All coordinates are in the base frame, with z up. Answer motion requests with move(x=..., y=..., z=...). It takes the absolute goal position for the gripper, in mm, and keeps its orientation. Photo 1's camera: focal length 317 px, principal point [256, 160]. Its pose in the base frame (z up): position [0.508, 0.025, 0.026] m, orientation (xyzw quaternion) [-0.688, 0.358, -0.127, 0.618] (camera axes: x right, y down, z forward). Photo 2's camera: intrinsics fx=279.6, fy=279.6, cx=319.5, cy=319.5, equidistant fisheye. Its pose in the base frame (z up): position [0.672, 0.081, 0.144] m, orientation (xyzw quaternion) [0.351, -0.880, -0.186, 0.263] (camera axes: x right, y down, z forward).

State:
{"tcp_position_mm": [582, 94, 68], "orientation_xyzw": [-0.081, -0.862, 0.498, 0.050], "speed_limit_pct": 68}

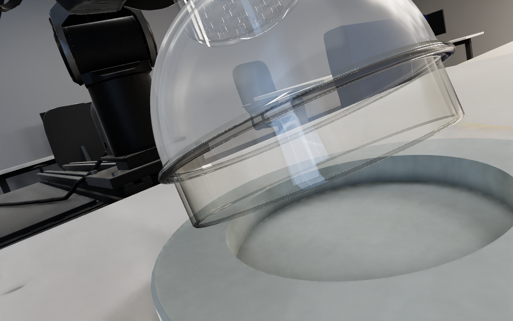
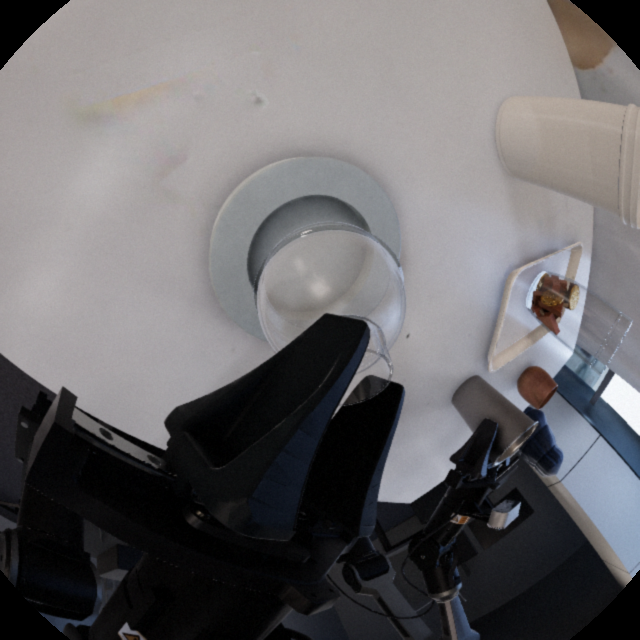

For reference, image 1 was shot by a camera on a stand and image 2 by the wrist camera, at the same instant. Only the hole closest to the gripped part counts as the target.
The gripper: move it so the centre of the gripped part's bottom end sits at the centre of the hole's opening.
move(x=592, y=91, z=55)
